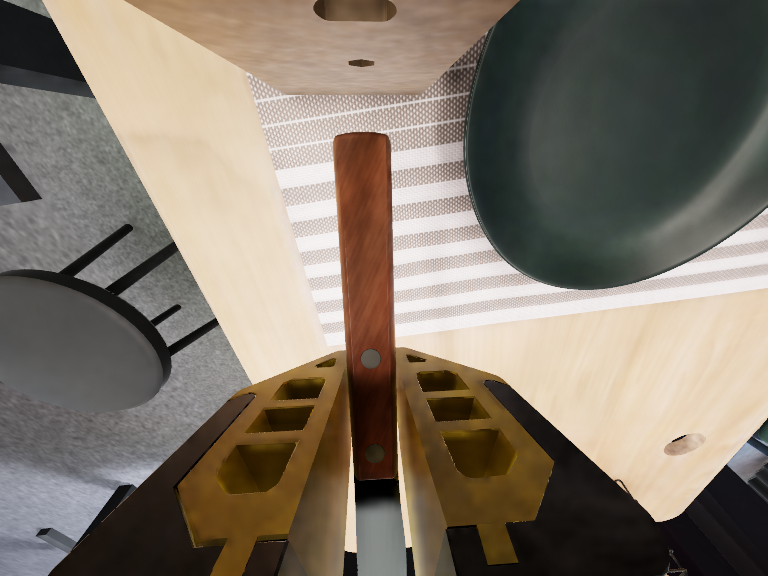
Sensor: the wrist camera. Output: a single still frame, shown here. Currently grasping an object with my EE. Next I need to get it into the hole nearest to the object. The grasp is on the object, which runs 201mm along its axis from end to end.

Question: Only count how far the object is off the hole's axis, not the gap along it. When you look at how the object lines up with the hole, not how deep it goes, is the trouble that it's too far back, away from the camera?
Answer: Yes
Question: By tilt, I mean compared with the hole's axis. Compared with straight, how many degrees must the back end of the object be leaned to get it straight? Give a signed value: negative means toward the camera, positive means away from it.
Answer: +27.0°
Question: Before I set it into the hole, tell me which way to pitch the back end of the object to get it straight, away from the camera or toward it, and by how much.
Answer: Away from the camera by 27.0°
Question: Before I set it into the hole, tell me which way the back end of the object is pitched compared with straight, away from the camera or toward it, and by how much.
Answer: Toward the camera by 27.0°
